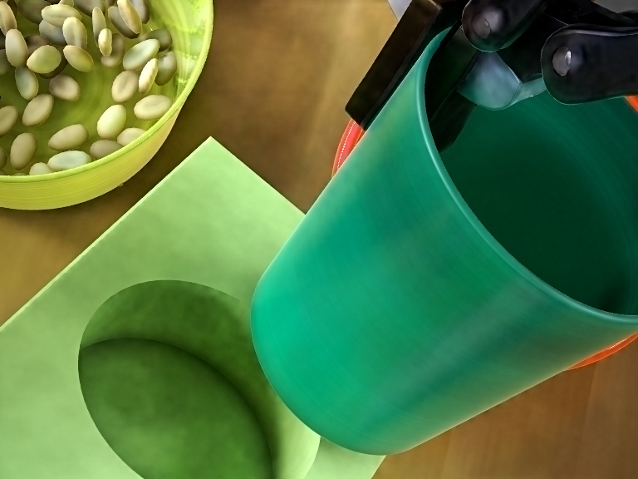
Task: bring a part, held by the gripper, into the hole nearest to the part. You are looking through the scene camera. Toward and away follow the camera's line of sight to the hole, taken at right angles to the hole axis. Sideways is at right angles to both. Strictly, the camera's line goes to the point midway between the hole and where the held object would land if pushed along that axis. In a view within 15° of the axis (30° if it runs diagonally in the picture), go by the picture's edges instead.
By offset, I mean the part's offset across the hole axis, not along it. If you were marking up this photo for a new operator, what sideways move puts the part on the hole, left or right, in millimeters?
Left, 20.3 mm
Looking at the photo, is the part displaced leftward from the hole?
No
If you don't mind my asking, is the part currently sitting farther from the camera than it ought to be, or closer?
farther
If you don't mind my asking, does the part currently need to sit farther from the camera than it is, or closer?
closer
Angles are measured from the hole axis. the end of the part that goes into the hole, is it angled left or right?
left
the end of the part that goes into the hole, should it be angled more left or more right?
right
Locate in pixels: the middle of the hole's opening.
(203, 389)
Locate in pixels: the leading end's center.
(345, 353)
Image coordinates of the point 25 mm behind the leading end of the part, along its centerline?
(404, 302)
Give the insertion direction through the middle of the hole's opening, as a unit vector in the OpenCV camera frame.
[-0.47, 0.59, 0.66]
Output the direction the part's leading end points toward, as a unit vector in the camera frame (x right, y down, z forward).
[-0.54, 0.53, 0.66]
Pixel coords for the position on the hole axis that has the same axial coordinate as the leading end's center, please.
(225, 362)
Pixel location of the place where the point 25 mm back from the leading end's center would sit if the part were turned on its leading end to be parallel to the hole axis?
(396, 296)
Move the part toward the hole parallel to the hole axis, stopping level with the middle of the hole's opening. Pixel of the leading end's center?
(322, 379)
